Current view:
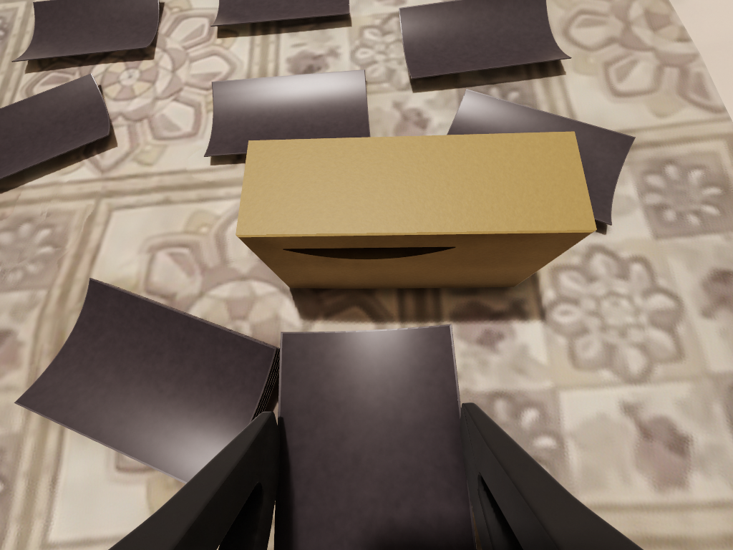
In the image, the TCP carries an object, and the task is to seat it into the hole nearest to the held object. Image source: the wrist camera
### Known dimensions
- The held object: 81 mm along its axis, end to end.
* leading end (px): [365, 329]
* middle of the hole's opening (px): [368, 253]
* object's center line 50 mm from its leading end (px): [373, 531]
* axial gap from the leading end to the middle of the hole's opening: 24.1 mm
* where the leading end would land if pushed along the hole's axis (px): [366, 251]
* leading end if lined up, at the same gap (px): [368, 330]
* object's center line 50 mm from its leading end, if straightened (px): [364, 534]
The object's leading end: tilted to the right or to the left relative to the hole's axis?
left
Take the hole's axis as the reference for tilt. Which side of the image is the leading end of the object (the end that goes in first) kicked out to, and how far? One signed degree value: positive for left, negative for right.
3°
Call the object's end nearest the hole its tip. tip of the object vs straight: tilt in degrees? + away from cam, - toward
-2°
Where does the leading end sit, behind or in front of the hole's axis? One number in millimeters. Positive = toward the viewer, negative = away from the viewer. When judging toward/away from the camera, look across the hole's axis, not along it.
1.7
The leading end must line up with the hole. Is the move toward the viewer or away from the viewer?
away
